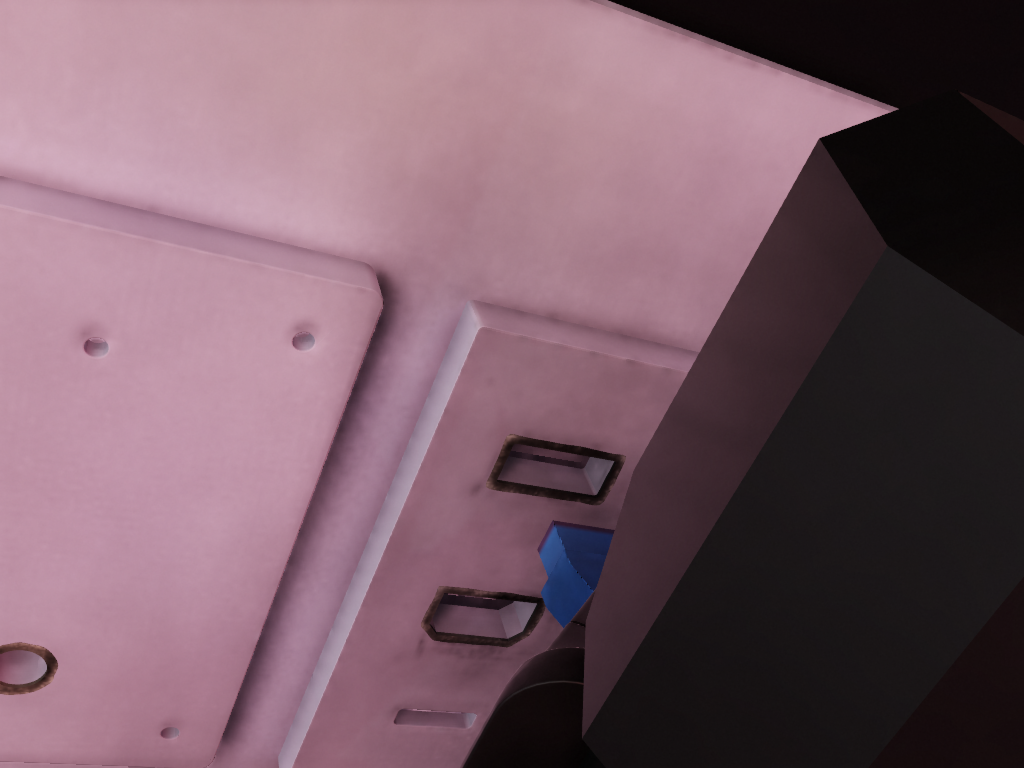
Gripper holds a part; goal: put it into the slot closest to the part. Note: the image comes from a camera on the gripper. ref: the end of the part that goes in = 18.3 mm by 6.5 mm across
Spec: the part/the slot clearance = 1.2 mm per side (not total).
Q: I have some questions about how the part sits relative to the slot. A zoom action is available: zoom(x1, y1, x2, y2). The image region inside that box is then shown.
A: zoom(450, 370, 690, 610)
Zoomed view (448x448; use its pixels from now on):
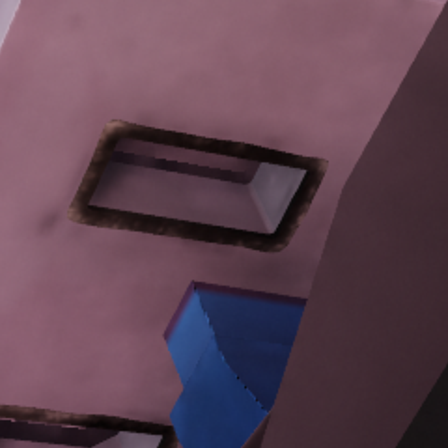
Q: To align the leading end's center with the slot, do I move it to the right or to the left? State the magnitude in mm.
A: Left, 0.6 mm
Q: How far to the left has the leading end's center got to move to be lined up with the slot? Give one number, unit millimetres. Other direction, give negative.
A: 0.6
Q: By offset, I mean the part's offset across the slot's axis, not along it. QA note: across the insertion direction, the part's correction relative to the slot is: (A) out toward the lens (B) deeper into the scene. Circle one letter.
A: A
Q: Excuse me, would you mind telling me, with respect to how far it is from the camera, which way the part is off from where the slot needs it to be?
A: Too far from the camera
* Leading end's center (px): (266, 321)
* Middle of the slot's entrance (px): (200, 189)
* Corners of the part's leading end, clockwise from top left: (191, 280), (368, 308), (337, 360), (162, 335)
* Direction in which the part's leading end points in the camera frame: [-0.25, -0.56, 0.79]
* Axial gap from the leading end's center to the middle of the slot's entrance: 17.4 mm
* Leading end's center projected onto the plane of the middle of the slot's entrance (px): (211, 200)
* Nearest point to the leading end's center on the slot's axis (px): (254, 310)
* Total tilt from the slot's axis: 0°
